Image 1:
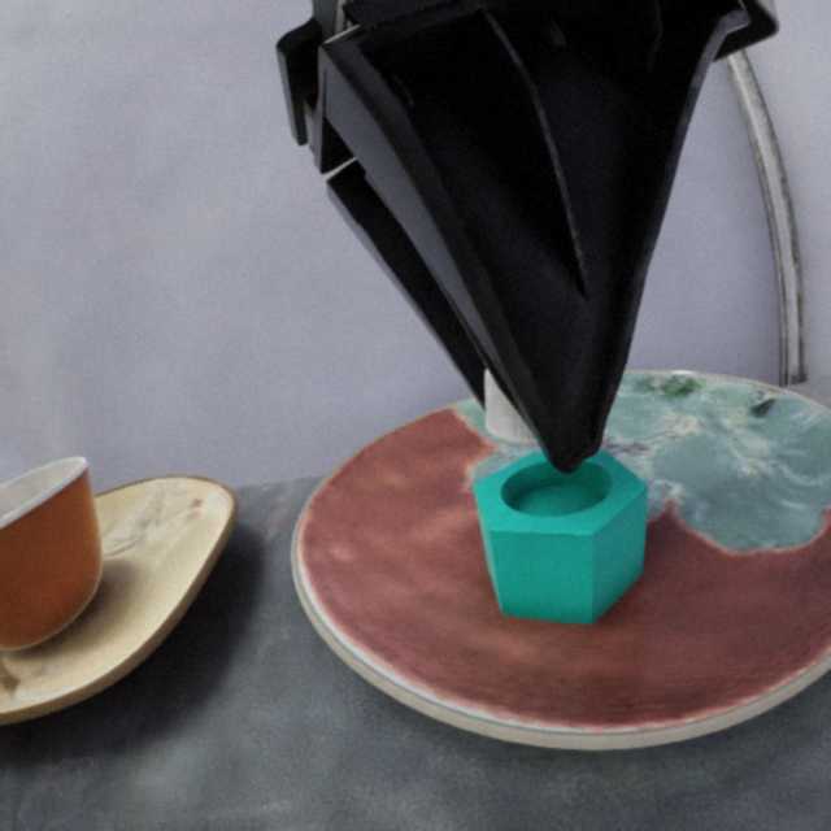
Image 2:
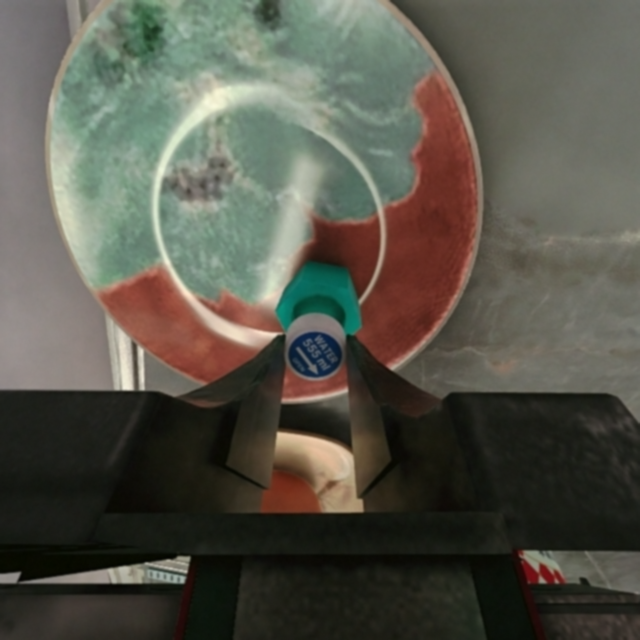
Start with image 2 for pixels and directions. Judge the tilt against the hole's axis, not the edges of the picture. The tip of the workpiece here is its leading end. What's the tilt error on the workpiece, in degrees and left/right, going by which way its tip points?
3.1° left

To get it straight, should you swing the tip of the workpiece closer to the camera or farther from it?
closer

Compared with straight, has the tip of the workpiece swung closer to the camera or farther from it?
farther

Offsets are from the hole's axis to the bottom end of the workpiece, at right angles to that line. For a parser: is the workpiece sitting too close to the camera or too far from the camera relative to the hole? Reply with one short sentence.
It is too far from the camera.
